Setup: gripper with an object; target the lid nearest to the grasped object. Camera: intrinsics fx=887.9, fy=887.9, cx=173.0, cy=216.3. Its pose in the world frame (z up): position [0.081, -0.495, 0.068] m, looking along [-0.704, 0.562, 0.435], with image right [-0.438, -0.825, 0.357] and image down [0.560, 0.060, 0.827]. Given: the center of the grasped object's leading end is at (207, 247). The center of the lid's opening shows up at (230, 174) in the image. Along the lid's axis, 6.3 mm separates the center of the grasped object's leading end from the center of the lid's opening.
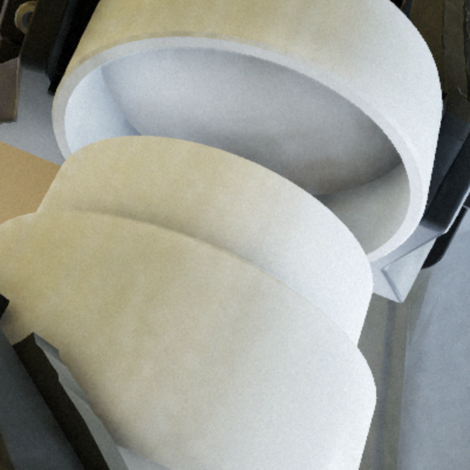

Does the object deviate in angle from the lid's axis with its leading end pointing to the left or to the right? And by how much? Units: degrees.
4° right

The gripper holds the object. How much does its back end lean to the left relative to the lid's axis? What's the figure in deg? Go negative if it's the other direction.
+4

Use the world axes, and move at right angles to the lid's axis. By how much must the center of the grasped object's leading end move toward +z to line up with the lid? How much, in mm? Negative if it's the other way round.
-1.9

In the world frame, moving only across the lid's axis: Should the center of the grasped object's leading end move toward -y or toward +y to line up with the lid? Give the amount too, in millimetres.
1.5 mm -y

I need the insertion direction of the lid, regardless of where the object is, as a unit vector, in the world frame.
[-0.94, 0.00, -0.35]

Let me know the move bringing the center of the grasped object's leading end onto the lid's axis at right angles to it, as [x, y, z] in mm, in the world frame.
[0.7, -1.5, -1.9]

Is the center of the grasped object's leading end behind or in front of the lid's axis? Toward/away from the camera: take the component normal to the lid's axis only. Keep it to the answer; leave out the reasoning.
Behind
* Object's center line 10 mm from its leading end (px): (166, 346)
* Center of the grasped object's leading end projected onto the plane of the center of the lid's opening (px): (226, 189)
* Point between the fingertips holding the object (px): (89, 455)
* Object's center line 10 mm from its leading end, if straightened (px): (174, 349)
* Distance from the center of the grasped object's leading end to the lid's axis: 2.6 mm
